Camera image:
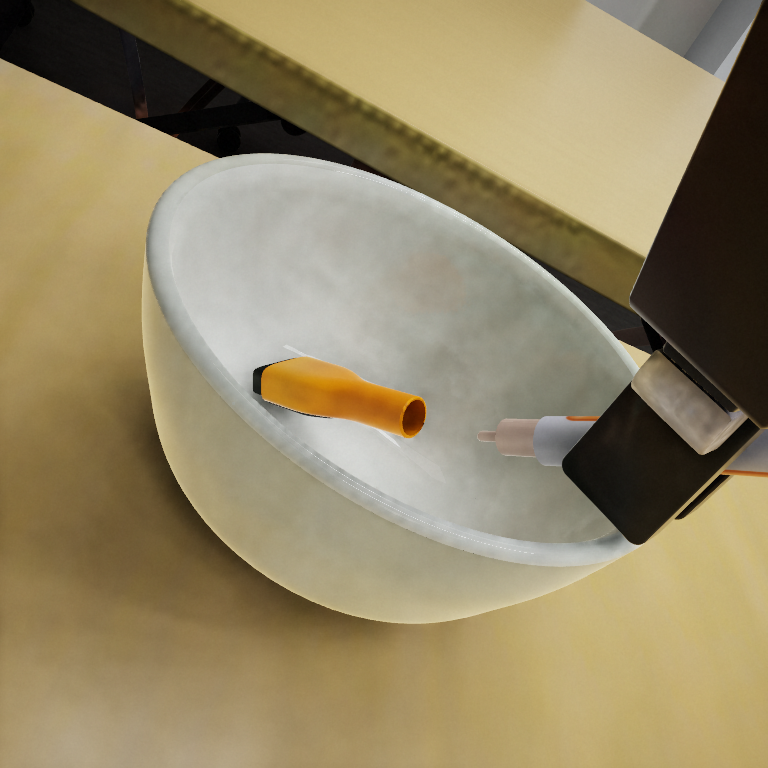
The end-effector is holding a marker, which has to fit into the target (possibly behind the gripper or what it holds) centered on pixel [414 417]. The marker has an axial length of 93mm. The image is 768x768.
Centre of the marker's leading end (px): [478, 435]
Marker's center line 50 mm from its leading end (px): [696, 443]
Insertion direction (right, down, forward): [-0.76, -0.22, 0.61]
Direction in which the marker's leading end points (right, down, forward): [-0.74, 0.01, 0.67]
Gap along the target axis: 20.1 mm
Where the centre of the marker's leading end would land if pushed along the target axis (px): [407, 414]
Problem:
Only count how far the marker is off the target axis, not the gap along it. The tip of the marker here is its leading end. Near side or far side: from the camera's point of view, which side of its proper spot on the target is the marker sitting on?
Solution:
Near side
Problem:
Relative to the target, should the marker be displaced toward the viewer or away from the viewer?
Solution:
Away from the viewer
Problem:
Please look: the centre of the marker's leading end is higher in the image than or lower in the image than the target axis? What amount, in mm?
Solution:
Higher, 0.3 mm
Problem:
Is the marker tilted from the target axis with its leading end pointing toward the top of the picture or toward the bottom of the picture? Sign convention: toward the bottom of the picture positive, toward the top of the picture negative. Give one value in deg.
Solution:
12
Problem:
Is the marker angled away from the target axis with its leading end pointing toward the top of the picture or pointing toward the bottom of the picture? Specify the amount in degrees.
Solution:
Down, 12°
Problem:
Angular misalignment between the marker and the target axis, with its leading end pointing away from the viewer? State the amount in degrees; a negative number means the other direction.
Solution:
6
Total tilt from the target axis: 14°
